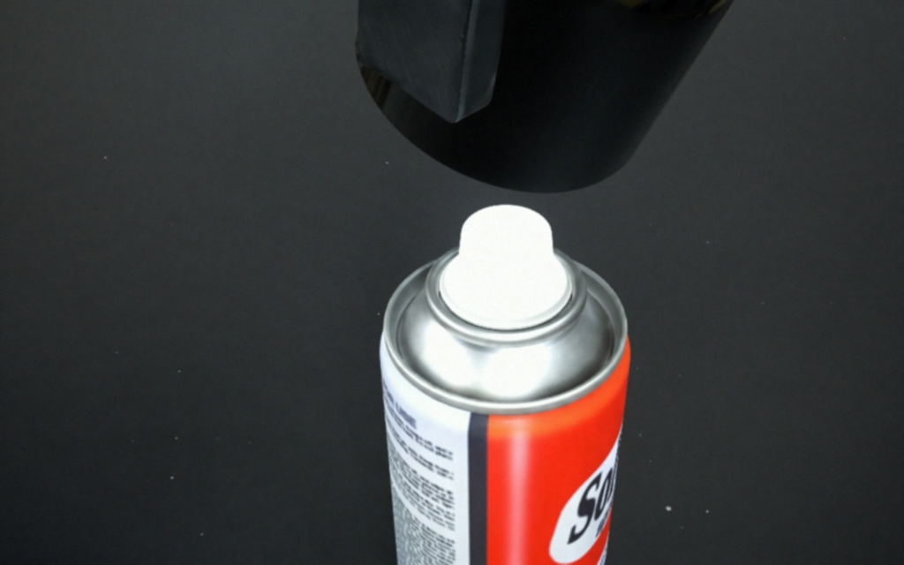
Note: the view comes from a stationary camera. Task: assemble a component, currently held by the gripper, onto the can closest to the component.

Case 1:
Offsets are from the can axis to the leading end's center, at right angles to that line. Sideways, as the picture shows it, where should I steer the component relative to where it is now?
Further right
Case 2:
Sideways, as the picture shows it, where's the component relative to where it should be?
Too far left
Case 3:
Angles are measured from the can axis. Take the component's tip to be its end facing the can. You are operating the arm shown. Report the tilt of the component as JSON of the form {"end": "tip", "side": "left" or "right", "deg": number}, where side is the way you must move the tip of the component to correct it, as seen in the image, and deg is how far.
{"end": "tip", "side": "right", "deg": 19}
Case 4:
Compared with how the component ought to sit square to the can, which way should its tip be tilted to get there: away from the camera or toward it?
Toward it
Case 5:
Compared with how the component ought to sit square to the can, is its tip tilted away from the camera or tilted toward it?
Away from the camera
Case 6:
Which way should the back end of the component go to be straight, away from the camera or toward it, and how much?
Away from the camera, 16 degrees.
